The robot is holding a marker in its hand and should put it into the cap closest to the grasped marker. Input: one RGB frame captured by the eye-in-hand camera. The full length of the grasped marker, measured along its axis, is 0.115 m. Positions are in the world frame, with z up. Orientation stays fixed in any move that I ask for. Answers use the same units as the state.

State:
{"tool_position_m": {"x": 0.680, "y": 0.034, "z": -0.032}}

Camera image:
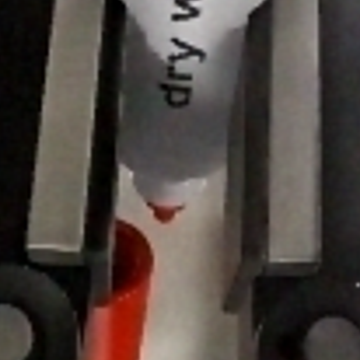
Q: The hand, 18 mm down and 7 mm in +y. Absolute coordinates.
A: {"x": 0.680, "y": 0.041, "z": -0.050}
